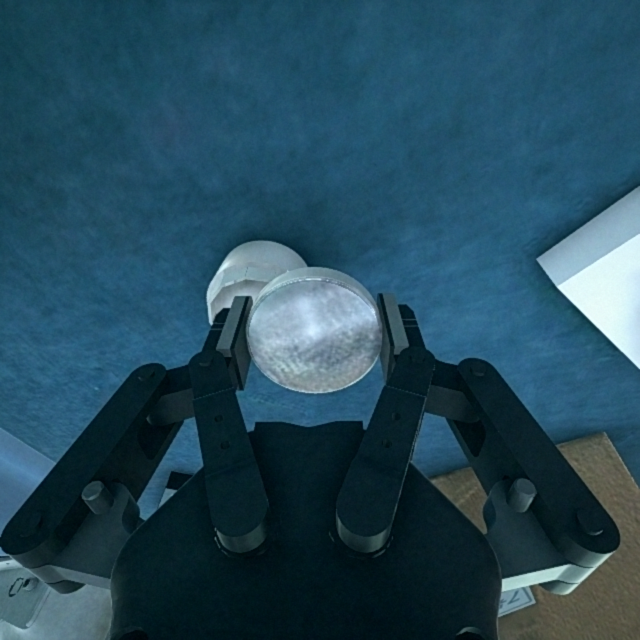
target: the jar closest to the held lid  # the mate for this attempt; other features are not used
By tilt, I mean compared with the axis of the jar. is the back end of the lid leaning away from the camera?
no
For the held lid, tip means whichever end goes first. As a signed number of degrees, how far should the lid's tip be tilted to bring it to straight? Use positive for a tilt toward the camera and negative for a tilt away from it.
+12.4°
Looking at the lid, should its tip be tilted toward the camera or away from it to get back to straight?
toward
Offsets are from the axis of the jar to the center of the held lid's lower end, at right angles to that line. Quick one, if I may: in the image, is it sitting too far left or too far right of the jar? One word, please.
right
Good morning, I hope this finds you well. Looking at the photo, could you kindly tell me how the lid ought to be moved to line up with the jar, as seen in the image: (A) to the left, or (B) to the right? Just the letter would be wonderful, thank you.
A
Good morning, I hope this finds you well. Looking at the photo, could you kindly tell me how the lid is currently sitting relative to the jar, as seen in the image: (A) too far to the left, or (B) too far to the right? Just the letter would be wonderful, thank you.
B
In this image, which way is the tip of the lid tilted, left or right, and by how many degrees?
Right, 1.8 degrees
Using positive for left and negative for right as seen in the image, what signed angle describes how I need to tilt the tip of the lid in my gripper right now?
1.8°
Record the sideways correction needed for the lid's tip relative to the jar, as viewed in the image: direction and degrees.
Left, 1.8°
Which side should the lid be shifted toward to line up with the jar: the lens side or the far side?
the far side
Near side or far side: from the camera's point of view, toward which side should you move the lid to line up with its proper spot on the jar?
Far side
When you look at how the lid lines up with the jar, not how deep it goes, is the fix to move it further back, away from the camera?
Yes
